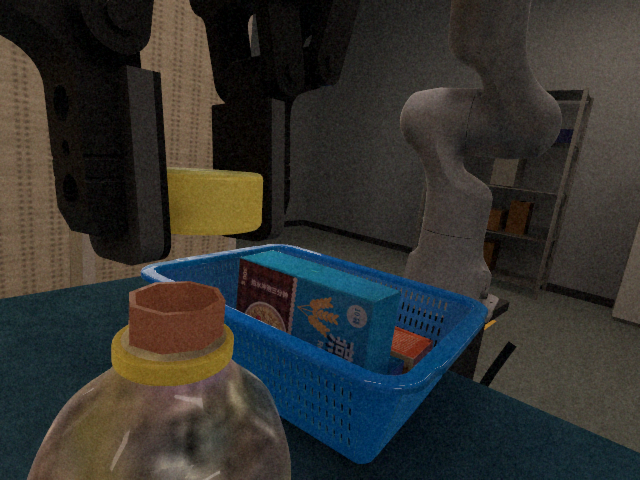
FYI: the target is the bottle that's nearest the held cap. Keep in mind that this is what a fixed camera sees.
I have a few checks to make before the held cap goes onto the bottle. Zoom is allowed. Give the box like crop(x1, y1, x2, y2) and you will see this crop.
crop(80, 110, 350, 380)
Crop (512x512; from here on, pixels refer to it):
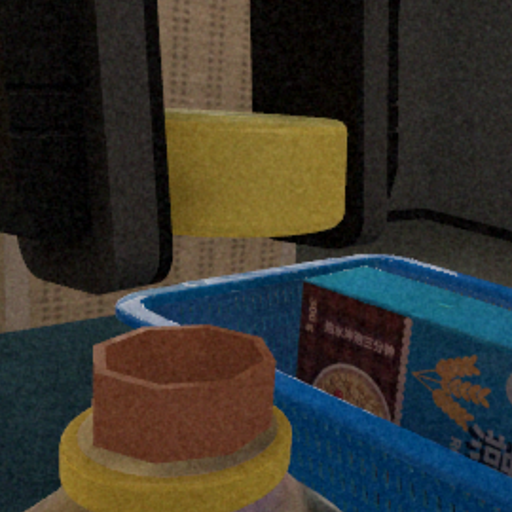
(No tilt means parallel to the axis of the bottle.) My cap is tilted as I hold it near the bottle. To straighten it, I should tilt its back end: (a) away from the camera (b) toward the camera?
b
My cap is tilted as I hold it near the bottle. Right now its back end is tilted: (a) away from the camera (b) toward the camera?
a
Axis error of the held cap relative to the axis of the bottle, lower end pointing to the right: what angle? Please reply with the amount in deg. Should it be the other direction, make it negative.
2
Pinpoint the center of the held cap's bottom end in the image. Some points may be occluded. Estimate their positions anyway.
[231, 219]
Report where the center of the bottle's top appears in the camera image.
[185, 353]
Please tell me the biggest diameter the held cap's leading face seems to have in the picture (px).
236
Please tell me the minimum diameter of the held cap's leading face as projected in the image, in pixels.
36
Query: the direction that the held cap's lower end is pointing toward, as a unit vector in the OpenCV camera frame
[-0.07, 0.98, 0.18]
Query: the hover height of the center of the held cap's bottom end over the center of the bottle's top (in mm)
19.1
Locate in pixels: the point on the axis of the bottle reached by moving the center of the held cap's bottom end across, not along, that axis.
[191, 215]
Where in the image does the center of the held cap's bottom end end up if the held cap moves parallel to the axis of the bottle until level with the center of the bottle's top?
[223, 356]
